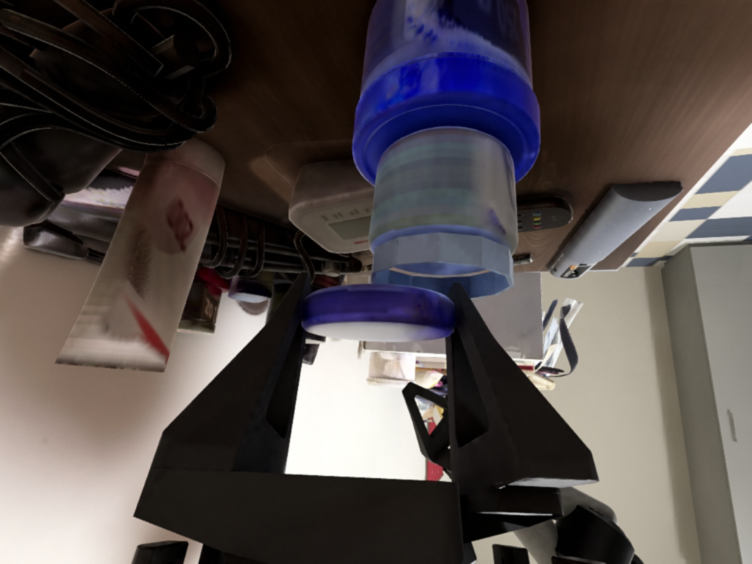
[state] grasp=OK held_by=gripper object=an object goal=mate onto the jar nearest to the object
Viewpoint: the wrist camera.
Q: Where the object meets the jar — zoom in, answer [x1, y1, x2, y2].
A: [240, 130, 630, 520]
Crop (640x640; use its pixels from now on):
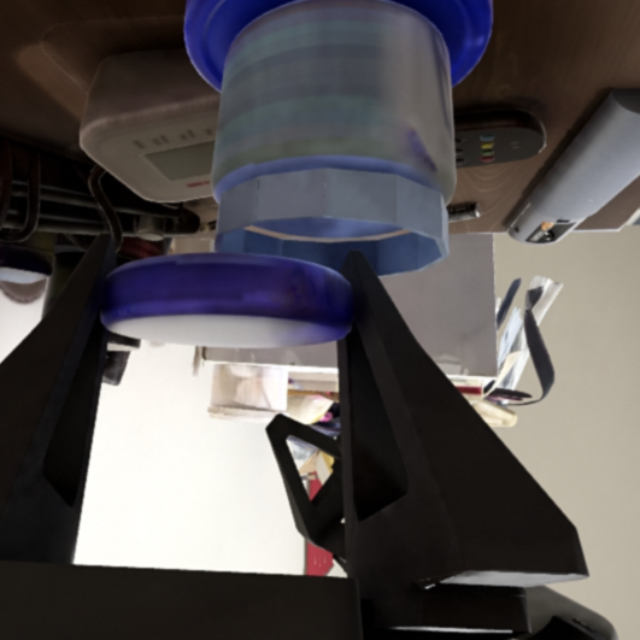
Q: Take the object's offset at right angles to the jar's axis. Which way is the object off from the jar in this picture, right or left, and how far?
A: Left, 23 mm
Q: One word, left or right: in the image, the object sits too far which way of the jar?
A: left
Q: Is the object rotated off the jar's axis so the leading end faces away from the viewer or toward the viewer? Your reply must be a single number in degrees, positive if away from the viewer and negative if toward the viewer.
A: 1
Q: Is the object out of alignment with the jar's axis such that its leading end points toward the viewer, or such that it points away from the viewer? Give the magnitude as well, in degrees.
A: Away, 1°
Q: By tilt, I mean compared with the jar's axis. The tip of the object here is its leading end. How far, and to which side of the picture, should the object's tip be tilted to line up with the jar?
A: 2° to the right
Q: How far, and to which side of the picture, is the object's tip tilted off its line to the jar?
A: 2° to the left
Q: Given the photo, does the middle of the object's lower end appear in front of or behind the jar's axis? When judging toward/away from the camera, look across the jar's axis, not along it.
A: Behind
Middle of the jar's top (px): (326, 253)
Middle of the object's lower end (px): (229, 281)
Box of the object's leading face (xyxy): [111, 248, 350, 304]
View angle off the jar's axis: 75°
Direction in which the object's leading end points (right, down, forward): [0.05, -0.96, 0.28]
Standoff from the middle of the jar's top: 7 mm
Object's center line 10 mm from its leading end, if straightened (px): (226, 321)
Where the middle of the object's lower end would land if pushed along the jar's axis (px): (231, 255)
